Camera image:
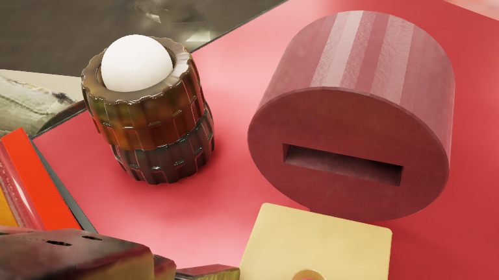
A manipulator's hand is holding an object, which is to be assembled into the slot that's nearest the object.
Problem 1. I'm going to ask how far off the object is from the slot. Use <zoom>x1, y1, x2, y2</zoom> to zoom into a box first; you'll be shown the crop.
<zoom>210, 10, 480, 280</zoom>
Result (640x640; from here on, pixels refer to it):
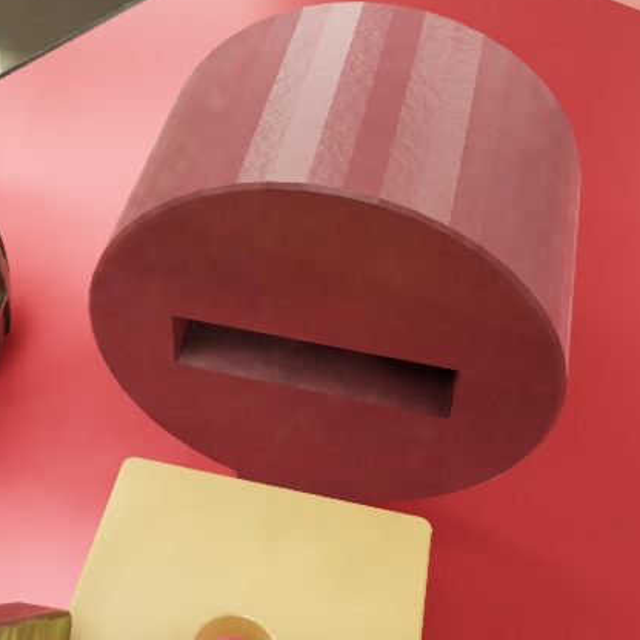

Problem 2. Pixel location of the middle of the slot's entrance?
(308, 366)

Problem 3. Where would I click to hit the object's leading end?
(271, 506)

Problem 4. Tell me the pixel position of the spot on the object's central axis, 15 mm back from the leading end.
(248, 603)

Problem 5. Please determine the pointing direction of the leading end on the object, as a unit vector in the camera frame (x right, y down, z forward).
[0.30, -0.66, 0.69]

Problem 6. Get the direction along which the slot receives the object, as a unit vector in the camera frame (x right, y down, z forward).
[0.33, -0.72, 0.61]

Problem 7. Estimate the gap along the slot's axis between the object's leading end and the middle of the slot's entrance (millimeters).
25 mm

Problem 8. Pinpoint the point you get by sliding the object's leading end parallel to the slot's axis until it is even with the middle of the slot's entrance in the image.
(309, 366)

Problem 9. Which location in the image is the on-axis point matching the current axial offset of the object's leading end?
(269, 507)

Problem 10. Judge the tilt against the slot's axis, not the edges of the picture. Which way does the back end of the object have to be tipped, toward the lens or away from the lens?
Away from the lens

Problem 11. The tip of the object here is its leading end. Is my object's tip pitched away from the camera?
Yes.

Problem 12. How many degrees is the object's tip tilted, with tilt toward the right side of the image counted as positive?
-1.7°

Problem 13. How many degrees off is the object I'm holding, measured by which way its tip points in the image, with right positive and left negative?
-1.7°

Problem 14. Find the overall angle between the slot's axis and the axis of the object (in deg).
5.7°
